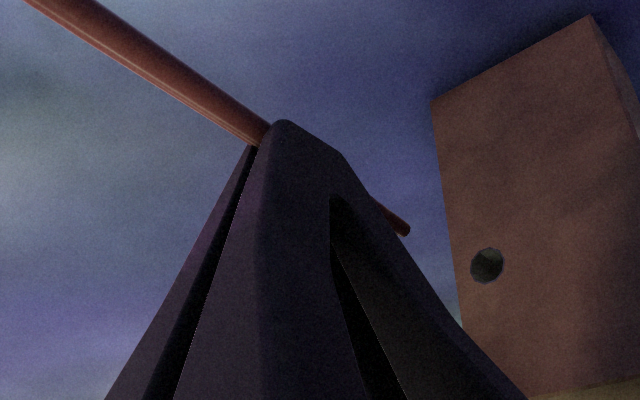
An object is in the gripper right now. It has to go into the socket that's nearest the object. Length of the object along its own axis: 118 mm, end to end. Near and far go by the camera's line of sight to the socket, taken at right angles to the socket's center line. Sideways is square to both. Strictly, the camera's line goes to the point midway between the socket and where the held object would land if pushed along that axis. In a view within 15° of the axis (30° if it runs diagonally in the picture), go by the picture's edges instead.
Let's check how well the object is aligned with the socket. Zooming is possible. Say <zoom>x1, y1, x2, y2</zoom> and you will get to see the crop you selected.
<zoom>370, 200, 540, 370</zoom>
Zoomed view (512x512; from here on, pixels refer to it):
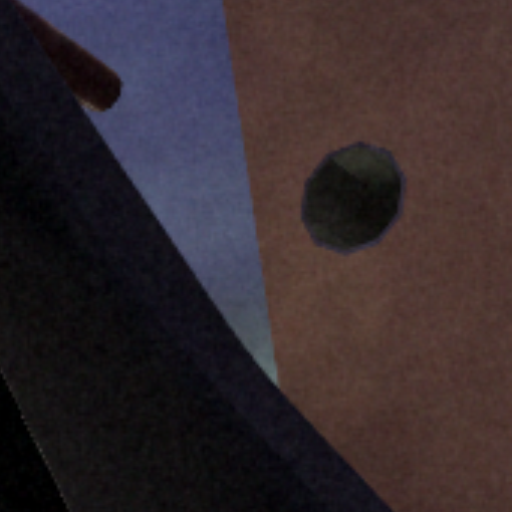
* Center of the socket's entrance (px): [352, 197]
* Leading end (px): [104, 92]
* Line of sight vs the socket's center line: 36°
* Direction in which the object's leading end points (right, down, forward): [0.69, 0.44, 0.57]
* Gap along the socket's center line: 26 mm
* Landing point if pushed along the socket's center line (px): [319, 239]
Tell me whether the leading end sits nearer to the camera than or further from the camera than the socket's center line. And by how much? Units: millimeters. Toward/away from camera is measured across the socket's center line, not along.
0 mm
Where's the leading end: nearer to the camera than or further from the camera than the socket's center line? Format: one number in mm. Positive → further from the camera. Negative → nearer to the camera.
0
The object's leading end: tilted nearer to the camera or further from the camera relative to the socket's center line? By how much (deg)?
4° nearer
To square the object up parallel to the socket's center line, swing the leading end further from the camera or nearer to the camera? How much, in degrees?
4° further
